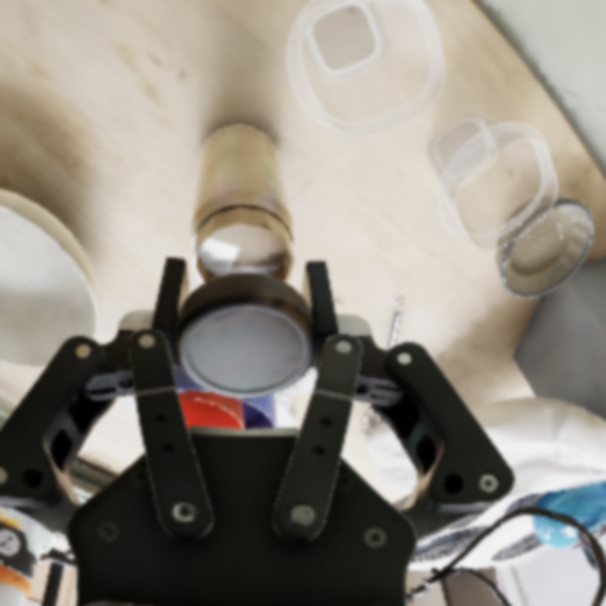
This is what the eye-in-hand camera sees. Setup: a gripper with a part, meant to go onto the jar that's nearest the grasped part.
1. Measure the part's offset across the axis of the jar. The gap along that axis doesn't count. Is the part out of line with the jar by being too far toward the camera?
No

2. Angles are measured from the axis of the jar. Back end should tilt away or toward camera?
away

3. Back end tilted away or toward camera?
toward
